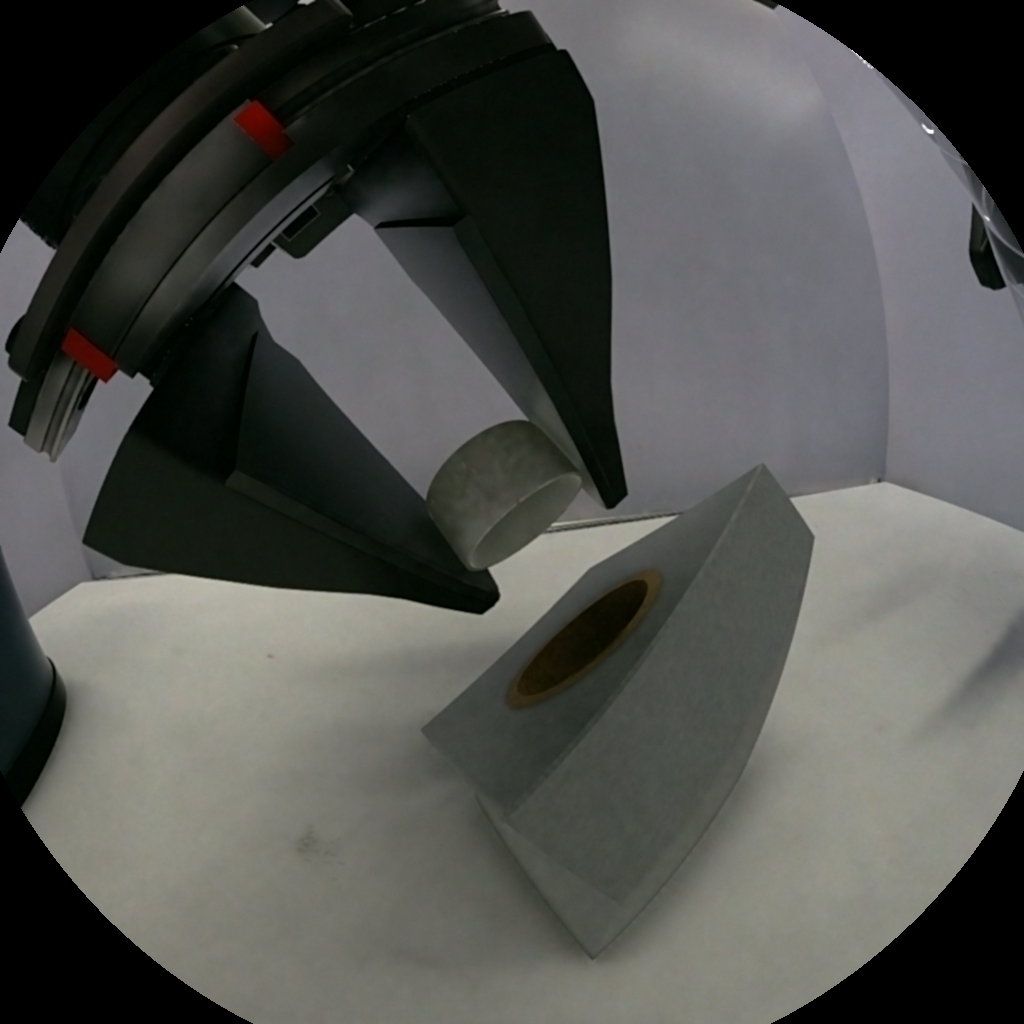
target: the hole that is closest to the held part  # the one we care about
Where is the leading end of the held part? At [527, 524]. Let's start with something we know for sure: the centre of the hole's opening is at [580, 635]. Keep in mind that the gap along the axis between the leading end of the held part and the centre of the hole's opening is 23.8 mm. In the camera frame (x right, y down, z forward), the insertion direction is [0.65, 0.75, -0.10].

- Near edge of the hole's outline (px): [594, 658]
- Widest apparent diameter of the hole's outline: 170 px
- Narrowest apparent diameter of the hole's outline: 43 px
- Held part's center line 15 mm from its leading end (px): [484, 472]
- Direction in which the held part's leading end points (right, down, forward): [0.60, 0.74, -0.31]
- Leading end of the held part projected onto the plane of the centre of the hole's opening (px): [603, 611]
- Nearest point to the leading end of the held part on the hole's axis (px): [501, 546]
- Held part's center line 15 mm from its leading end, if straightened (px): [479, 469]

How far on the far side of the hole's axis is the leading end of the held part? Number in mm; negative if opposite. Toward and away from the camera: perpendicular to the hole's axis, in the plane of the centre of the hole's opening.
2.5

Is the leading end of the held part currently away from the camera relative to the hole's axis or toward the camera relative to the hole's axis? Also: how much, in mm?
Away, 2.5 mm

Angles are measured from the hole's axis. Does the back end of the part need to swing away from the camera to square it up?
No

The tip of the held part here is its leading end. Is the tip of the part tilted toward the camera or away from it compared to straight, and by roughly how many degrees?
Toward the camera, 12°
